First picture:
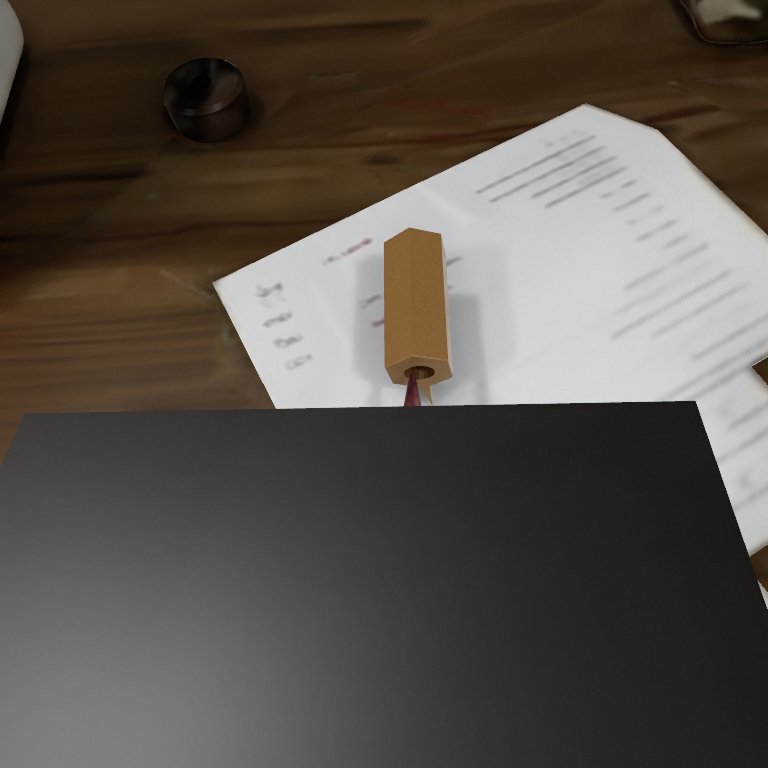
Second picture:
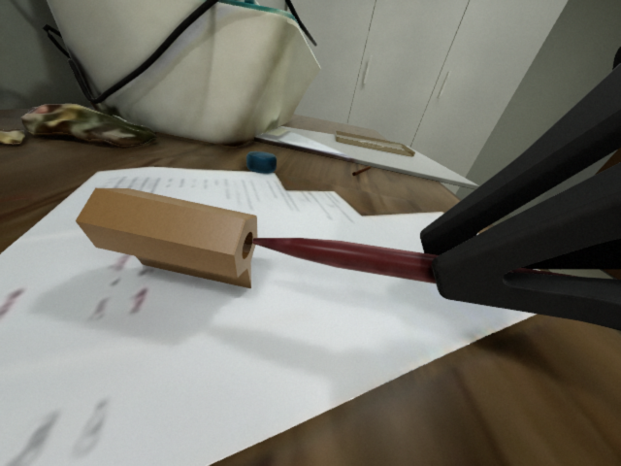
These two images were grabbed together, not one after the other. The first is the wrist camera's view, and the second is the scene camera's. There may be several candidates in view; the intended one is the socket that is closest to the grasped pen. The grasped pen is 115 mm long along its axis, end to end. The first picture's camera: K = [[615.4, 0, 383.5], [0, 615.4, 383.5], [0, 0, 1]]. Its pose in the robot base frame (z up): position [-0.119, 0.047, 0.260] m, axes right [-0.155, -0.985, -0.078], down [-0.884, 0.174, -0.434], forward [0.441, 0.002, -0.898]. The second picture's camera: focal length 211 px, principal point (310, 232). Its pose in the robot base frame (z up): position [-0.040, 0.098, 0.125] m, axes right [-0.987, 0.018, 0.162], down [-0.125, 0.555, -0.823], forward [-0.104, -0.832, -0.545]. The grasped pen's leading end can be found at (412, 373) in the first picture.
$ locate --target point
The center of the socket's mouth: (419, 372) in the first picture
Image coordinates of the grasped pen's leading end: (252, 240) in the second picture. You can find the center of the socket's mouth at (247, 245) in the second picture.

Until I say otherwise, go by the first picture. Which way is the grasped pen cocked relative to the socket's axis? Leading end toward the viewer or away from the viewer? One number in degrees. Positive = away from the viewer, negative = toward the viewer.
5
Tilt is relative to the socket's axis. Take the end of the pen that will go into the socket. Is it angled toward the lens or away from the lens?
Away from the lens
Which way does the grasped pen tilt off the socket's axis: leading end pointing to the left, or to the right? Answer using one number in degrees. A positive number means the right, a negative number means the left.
1
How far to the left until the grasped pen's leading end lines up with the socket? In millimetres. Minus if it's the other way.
-2.4
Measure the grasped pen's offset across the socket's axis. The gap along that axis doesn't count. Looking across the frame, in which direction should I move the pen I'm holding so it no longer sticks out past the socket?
To the right.
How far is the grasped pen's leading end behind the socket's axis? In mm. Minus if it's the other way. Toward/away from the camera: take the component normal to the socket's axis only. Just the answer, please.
-4.4
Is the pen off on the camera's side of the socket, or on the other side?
the camera's side
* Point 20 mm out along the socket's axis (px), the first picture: (421, 428)
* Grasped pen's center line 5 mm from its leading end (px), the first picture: (412, 386)
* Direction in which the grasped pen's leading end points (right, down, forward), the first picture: [0.02, -0.86, 0.51]
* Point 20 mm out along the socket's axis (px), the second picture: (300, 256)
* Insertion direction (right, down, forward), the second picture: [-0.98, -0.21, 0.02]
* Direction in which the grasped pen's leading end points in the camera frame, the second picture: [-0.99, -0.15, 0.08]
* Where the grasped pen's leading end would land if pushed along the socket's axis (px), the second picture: (245, 239)
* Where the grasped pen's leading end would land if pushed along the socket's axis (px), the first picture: (412, 367)
